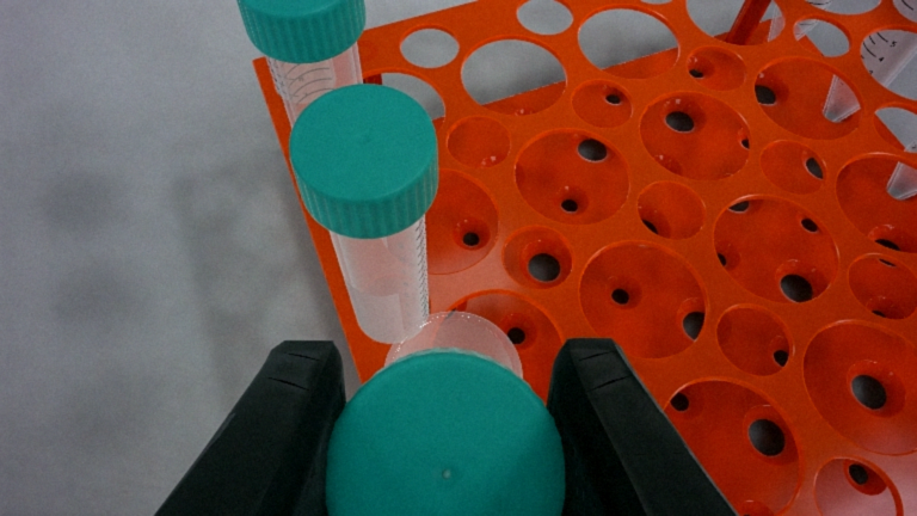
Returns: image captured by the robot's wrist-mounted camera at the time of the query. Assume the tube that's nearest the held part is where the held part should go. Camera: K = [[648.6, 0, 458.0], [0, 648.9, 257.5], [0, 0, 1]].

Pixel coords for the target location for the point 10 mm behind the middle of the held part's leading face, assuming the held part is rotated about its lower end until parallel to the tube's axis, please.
(446, 432)

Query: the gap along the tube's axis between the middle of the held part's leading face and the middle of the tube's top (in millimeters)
7.6 mm

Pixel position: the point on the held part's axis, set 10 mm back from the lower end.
(445, 475)

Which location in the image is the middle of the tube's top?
(453, 375)

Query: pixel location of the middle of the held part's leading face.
(446, 454)

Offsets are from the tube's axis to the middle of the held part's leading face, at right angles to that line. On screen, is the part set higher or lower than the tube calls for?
lower

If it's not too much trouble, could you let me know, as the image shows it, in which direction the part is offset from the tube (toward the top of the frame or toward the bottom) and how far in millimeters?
Toward the bottom of the frame, 10.6 mm

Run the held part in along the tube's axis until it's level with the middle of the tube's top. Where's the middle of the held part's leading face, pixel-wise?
(445, 468)

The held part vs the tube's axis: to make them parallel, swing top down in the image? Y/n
no

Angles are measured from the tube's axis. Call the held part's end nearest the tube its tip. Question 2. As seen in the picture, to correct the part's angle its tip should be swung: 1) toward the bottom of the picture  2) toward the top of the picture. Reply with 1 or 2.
1

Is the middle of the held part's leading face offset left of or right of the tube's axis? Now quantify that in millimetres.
left, 0.8 mm

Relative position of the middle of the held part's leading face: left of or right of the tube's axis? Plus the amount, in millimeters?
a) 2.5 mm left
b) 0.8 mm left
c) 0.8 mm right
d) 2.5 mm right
b
